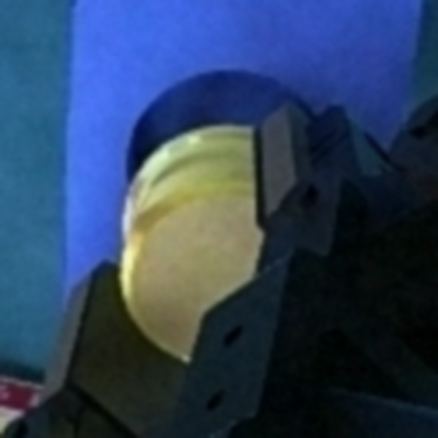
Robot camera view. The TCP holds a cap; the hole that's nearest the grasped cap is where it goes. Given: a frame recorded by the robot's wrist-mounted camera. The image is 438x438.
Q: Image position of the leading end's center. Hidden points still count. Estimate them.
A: (226, 220)
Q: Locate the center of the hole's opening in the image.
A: (227, 167)
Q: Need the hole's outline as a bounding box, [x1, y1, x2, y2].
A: [126, 70, 328, 257]
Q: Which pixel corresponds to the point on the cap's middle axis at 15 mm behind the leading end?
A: (225, 261)
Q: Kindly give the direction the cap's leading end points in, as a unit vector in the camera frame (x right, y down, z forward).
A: [0.01, -0.45, 0.89]
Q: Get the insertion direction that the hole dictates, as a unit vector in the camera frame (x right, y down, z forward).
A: [0.00, -0.45, 0.89]
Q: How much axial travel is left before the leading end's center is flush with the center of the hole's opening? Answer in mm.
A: 13.8 mm
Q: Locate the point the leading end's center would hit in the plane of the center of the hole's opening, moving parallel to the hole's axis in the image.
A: (226, 187)
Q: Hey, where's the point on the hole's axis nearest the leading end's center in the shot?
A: (227, 199)
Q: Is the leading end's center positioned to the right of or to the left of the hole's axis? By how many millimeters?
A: 0.1 mm left
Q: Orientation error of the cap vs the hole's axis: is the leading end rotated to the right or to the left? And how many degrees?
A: 1° right
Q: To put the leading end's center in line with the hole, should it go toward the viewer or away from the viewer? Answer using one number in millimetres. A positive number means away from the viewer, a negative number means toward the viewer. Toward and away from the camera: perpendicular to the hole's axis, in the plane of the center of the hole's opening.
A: -3.7
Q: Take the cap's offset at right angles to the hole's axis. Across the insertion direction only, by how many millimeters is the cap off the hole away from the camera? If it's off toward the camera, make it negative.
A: +3.7 mm
